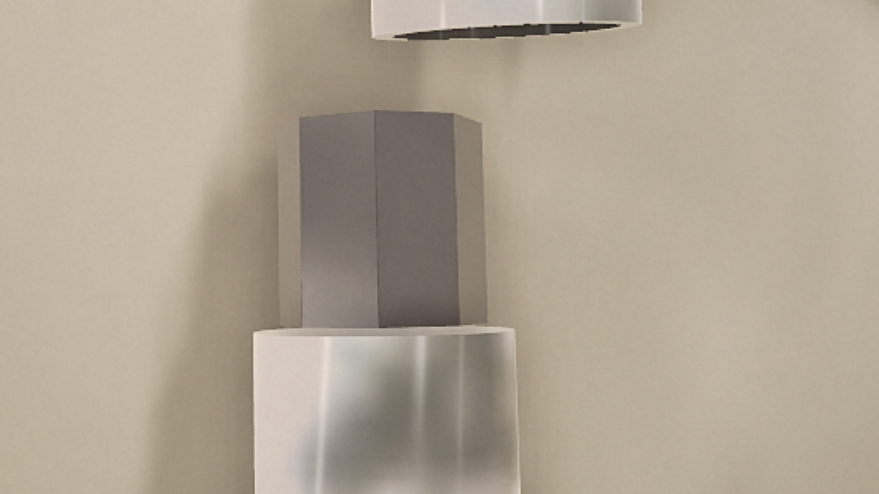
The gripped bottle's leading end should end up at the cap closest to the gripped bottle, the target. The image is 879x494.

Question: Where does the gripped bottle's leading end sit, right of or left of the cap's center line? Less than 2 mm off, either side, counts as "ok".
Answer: Left
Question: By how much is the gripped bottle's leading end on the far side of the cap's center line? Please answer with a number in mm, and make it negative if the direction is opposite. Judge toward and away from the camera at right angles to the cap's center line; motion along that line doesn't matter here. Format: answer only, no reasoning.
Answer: 2
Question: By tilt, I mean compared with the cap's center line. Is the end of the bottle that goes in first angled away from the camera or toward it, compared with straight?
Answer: away
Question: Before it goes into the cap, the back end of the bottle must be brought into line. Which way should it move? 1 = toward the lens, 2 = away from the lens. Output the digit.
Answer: 2
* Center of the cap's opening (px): [504, 31]
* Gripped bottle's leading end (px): [378, 126]
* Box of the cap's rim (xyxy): [391, 23, 621, 39]
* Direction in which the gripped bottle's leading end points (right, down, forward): [-0.02, -0.99, 0.11]
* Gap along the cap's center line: 8 mm
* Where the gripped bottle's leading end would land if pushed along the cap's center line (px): [375, 38]
